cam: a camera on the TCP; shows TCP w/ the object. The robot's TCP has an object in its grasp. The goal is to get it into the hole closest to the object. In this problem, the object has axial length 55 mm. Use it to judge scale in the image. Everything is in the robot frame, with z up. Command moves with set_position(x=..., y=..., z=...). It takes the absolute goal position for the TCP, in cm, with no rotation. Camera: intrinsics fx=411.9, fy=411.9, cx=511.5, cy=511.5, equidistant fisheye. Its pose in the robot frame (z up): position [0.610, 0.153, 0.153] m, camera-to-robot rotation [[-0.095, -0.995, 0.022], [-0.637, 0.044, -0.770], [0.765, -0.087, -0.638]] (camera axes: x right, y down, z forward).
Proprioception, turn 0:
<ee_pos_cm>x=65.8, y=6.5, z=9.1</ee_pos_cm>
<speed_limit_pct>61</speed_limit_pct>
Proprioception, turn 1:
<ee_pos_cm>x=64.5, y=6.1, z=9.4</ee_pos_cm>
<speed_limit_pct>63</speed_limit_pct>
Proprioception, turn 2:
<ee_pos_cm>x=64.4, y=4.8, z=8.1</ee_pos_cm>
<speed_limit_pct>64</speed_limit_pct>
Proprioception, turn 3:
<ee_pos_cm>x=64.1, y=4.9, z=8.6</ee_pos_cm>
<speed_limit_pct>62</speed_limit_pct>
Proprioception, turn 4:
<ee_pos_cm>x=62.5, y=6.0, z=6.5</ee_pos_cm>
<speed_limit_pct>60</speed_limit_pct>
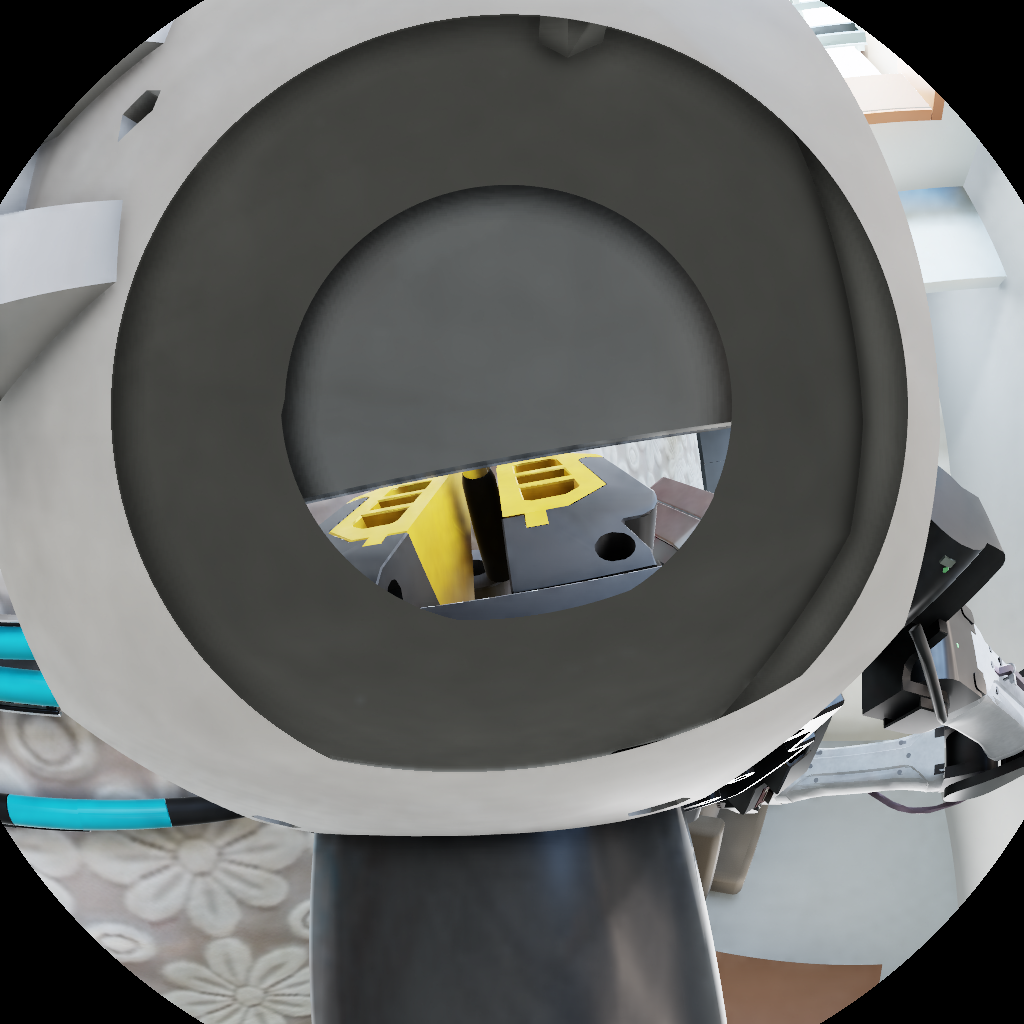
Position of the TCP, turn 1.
x=64.5, y=6.1, z=9.4
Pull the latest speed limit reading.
60%
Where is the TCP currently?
x=62.5, y=6.0, z=6.5
